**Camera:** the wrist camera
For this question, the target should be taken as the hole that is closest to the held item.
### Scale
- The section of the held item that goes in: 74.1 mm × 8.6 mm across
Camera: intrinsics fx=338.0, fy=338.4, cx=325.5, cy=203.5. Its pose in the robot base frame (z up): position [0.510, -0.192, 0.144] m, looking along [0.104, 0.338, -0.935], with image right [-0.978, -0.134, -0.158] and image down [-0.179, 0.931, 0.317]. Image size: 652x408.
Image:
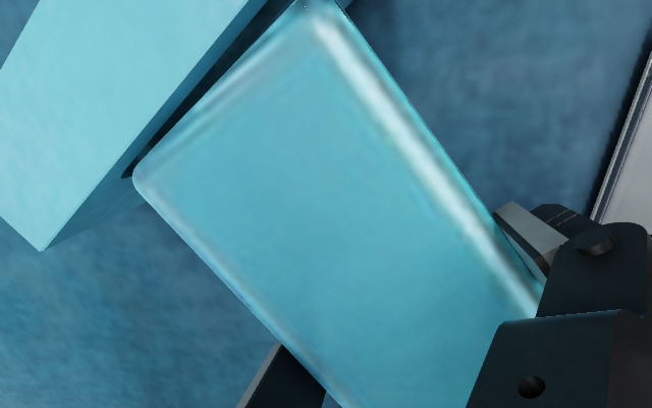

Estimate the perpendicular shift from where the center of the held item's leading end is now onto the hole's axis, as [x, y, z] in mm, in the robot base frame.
[0.8, 1.0, -2.2]
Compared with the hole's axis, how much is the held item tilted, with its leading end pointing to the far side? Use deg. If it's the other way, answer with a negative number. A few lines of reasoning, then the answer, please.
Leading end at (208, 90)
50 mm back along its center line: (334, 231)
If it were straight, that would be at (337, 231)
The difference has a component of 1.6 px to the far side
At about 0.77 px/mm, that's 1.6 / 0.77 = 2.1 mm
Its rear end leans asin(2.1 / 50) = 2° that way, so its leading end points to the near side
Answer: -2
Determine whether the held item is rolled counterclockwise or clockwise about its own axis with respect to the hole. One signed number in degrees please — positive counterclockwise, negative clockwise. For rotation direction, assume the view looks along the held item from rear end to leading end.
-1
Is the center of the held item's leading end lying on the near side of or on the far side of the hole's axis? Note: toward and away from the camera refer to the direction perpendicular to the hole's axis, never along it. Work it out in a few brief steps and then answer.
Leading end at (208, 90), hole at (204, 87)
Gap along the axis ≈ 2.0 mm
Pushed straight in, it lands at (203, 83)
Its miss has a component of 3.6 px to the near side
Scale that way ≈ 1.39 px/mm
Offset = 3.6 / 1.39 = 2.6 mm
Answer: near side
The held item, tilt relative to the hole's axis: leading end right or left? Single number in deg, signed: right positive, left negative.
1
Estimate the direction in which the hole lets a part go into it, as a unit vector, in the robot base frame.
[0.77, -0.64, 0.00]
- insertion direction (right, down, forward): [-0.67, -0.73, -0.14]
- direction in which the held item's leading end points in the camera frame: [-0.65, -0.74, -0.18]
